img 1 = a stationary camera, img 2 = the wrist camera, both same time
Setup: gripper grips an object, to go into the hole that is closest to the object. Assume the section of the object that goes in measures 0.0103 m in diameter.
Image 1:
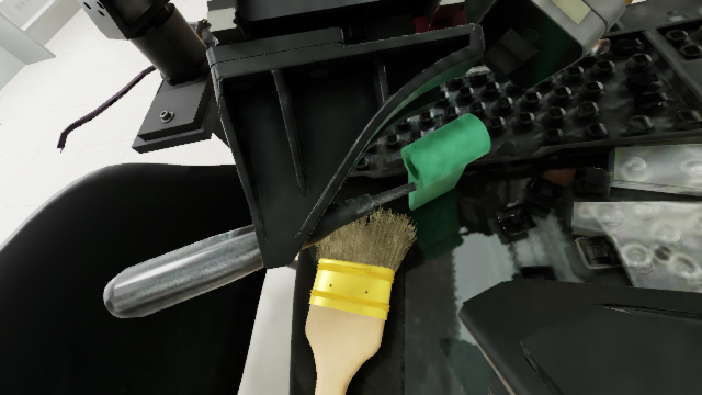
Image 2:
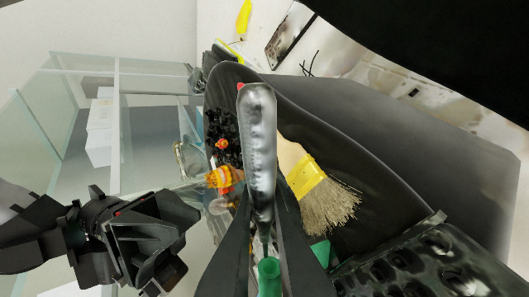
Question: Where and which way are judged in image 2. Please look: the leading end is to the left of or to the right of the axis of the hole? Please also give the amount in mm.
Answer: 3 mm left
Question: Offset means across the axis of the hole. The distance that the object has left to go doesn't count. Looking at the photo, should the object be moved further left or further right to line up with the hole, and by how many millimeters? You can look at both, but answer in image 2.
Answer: Further right, 3 mm
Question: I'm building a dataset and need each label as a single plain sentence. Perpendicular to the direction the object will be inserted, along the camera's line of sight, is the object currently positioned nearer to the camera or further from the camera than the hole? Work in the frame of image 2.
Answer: It is positioned further from the camera.
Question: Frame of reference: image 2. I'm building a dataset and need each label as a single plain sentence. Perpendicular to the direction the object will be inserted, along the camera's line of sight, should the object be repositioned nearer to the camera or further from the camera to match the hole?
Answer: It should be repositioned nearer to the camera.
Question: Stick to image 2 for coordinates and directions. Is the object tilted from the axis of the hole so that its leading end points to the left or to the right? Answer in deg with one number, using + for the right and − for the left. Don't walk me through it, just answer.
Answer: 1
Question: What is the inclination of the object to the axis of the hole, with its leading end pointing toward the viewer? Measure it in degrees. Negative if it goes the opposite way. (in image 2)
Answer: -8
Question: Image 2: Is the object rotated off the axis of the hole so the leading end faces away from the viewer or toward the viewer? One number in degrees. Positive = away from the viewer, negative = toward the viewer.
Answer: 8
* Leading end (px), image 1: (414, 186)
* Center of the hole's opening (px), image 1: (412, 168)
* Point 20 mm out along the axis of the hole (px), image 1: (376, 187)
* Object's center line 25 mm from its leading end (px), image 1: (366, 204)
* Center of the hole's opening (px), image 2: (269, 266)
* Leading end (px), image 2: (265, 255)
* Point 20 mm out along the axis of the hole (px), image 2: (269, 249)
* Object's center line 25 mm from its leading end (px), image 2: (264, 237)
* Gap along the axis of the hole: 4 mm
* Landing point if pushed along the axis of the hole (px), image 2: (265, 258)
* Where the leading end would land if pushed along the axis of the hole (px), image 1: (421, 182)
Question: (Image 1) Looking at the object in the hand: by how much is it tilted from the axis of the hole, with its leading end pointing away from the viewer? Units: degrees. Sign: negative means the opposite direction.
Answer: 1
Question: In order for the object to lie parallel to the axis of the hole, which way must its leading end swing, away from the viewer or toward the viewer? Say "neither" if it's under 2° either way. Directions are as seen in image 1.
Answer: neither
